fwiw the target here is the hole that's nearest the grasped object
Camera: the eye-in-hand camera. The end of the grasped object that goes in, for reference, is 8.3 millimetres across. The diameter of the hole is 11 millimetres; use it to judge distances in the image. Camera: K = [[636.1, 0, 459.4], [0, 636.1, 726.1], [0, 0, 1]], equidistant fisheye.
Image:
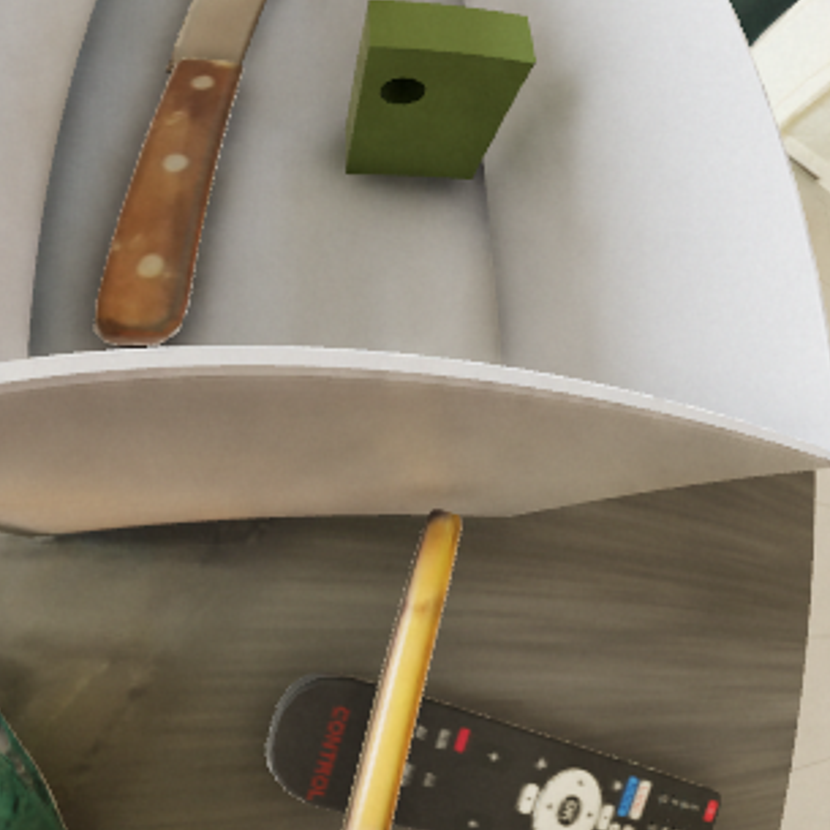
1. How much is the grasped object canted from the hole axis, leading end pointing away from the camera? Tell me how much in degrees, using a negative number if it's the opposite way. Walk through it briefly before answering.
If it were straight, the grasped object would be seen about 85° from end-on
It's seen about 78° from end-on
Its back end leans 85 - 78 = 7° nearer to the camera, so its leading end points further from the camera
Answer: +7
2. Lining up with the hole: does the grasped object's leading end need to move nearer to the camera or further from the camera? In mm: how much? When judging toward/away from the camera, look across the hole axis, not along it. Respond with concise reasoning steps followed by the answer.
Leading end at (446,514), hole at (402,91)
Gap along the axis ≈ 112.7 mm
Pushed straight in, it lands at (417,91)
Its miss has a component of 0.9 px further from the camera
Scale that way ≈ 2.39 px/mm
Offset = 0.9 / 2.39 = 0.4 mm
Answer: Nearer, 0.4 mm
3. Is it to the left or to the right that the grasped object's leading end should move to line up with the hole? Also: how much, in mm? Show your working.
Leading end at (446,514), hole at (402,91)
Gap along the axis ≈ 112.7 mm
Pushed straight in, it lands at (417,91)
Its miss has a component of 15.4 px to the right
Scale that way ≈ 4.17 px/mm
Offset = 15.4 / 4.17 = 3.7 mm
Answer: Left, 3.7 mm
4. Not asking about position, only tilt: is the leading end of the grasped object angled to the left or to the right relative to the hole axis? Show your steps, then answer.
Leading end at (446,514)
50 mm back along its center line: (385,747)
If it were straight, that would be at (461,748)
The difference has a component of 74.3 px to the left
At about 4.7 px/mm, that's 74.3 / 4.7 = 15.8 mm
Its back end leans asin(15.8 / 50) = 18° that way, so its leading end points to the right
Answer: Right
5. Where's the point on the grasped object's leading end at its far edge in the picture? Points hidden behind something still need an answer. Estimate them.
(445,517)
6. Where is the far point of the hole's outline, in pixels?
(403,104)
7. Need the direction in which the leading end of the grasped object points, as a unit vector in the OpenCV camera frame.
[0.25, -0.96, -0.11]
